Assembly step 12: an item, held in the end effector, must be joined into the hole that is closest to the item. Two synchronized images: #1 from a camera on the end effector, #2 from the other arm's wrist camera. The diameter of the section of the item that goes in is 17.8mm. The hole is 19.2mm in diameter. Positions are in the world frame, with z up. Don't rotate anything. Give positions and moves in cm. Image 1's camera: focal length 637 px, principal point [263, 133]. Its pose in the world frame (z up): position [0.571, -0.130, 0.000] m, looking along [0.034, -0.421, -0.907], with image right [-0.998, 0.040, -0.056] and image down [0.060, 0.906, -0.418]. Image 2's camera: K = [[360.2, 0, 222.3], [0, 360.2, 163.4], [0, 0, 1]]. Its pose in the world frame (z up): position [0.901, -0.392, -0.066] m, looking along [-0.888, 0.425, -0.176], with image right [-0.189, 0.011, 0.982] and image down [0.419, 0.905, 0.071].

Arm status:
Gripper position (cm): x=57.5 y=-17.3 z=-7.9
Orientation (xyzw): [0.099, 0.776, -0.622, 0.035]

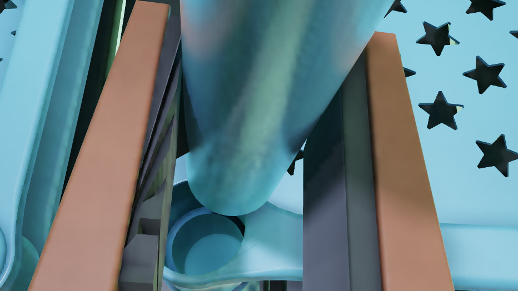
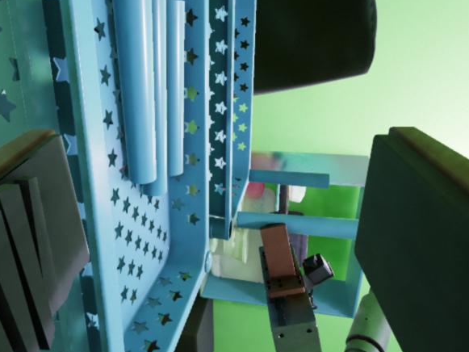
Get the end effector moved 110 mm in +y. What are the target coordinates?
x=57.5 y=-6.3 z=-7.9
